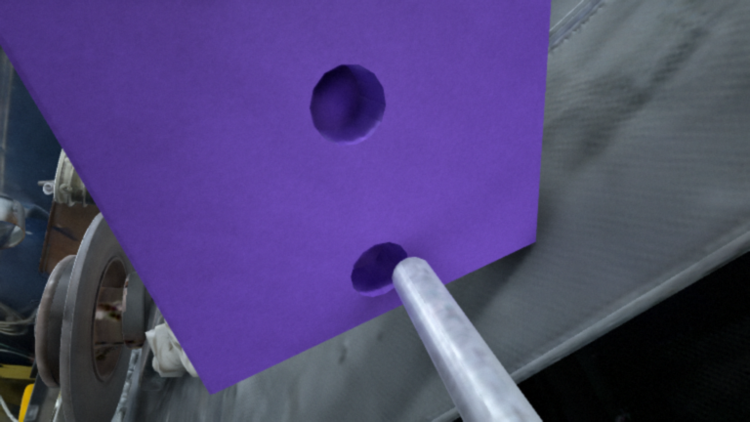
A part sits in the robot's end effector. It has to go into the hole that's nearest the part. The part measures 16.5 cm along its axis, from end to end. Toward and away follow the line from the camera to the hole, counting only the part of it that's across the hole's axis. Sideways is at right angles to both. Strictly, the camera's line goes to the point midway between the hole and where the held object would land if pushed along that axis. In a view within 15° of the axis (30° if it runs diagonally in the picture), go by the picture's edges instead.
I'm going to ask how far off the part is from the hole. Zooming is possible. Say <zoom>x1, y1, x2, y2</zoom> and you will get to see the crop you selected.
<zoom>270, 160, 530, 420</zoom>
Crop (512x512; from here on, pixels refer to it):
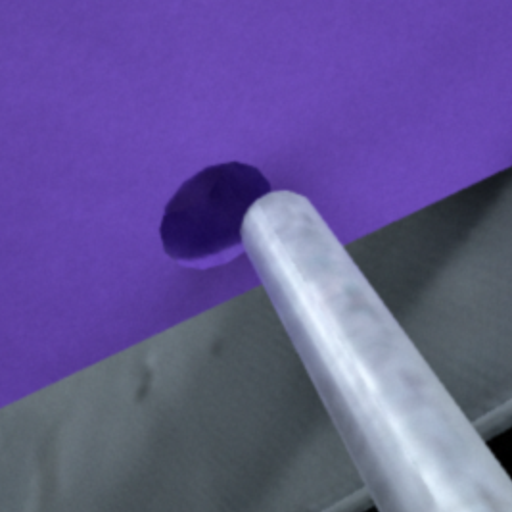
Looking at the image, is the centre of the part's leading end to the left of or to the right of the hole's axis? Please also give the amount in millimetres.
4.7 mm right
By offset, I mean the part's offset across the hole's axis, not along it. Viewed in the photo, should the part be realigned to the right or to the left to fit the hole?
Left
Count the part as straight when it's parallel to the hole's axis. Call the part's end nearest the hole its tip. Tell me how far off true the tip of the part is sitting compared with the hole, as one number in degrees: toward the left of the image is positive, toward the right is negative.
-8°
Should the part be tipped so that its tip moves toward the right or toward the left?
Its tip should move toward the left.
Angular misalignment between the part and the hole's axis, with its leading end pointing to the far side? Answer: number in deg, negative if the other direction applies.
+9
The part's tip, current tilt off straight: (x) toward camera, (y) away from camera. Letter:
y
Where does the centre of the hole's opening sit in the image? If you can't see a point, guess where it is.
(218, 216)
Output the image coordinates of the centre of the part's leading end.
(275, 220)
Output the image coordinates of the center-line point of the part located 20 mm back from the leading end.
(343, 336)
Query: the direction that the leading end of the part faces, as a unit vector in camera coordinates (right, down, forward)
[-0.23, -0.38, 0.89]
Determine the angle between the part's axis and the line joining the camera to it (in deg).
37
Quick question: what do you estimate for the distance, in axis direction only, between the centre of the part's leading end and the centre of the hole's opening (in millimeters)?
6.0
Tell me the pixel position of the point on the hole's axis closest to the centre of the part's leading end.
(241, 244)
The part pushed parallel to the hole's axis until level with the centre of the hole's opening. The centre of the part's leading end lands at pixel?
(250, 194)
